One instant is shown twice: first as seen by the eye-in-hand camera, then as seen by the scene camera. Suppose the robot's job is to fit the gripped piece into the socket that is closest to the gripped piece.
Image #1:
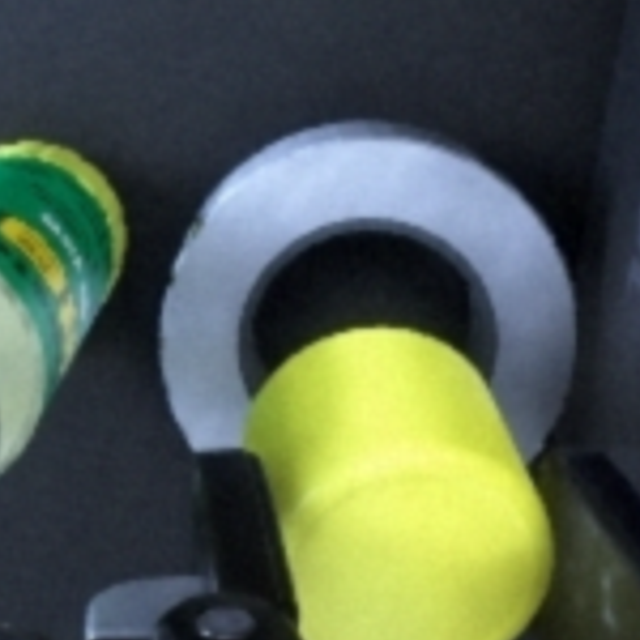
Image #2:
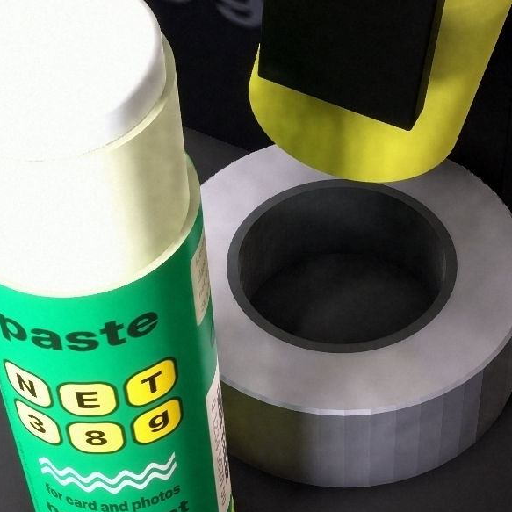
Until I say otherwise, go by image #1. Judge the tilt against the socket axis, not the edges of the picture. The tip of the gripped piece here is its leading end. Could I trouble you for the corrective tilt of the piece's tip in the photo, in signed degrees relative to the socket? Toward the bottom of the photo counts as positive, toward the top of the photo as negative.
+12°
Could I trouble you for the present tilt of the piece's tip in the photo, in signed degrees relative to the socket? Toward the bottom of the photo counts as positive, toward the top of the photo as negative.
-12°
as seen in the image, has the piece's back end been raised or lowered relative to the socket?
it's been lowered.
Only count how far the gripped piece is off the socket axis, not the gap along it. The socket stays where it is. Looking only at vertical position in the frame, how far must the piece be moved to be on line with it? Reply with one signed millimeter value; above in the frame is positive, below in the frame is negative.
+2.7 mm
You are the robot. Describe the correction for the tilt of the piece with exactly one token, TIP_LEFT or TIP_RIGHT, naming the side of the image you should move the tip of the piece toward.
TIP_RIGHT
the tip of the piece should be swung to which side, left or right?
right
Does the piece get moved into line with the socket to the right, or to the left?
right
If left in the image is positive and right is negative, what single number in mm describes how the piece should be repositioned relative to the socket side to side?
-1.3 mm
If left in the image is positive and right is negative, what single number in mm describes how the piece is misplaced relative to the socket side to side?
+1.3 mm
